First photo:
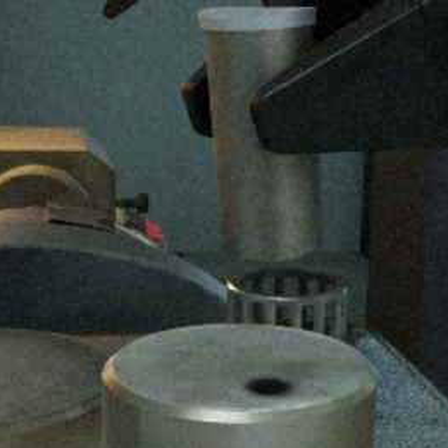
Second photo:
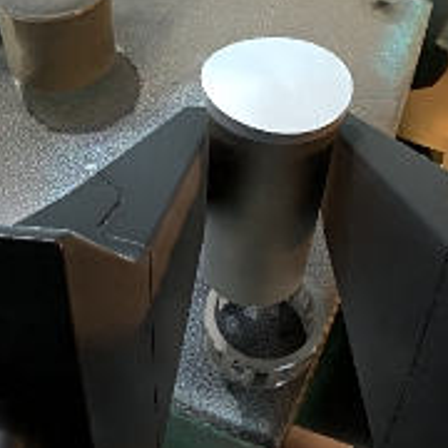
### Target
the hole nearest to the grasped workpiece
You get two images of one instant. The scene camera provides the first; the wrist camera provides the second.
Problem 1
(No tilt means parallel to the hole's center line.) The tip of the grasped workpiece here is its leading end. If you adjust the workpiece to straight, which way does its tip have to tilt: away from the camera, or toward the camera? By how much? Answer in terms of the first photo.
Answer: Toward the camera, 5 degrees
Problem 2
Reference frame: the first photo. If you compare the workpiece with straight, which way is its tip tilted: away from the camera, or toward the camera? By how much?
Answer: Away from the camera, 5 degrees
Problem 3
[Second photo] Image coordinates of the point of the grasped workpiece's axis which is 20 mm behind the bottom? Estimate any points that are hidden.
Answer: (262, 197)
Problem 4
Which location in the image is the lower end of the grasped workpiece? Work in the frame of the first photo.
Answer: (273, 247)
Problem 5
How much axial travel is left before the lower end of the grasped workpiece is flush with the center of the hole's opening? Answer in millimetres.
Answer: 8.7 mm
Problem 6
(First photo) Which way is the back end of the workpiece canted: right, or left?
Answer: It's canted left.
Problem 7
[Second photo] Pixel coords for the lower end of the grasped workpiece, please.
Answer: (253, 264)
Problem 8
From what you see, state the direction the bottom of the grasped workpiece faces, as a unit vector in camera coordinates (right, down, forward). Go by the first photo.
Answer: [0.04, 0.95, 0.30]
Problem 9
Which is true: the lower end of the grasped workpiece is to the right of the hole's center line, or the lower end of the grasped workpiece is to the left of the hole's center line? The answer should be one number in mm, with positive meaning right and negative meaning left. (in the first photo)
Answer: -3.2
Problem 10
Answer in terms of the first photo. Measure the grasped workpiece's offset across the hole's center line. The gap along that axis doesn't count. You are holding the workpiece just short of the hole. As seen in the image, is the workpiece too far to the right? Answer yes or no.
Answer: No
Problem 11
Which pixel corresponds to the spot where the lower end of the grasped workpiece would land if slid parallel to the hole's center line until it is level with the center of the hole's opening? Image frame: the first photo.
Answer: (271, 289)
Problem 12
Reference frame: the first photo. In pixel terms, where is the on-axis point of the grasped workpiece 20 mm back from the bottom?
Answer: (266, 147)
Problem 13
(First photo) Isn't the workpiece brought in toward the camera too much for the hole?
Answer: Yes
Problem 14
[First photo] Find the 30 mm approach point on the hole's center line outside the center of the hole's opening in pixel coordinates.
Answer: (293, 136)
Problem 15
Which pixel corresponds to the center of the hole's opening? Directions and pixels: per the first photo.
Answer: (287, 282)
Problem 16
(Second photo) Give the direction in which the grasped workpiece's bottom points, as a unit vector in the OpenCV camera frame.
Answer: [-0.03, 0.79, 0.61]
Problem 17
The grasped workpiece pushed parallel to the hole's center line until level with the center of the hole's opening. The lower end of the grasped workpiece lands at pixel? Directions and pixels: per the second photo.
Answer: (249, 284)
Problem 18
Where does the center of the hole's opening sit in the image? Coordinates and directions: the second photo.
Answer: (265, 312)
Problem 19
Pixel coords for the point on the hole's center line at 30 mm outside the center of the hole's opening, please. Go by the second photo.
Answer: (286, 238)
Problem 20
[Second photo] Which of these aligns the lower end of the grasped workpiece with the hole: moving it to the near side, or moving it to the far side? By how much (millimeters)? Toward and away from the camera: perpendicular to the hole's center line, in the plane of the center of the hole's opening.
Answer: Near side, 5.4 mm
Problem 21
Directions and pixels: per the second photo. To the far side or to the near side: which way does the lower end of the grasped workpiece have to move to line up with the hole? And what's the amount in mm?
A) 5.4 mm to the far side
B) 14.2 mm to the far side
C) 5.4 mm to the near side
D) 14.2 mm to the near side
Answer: C
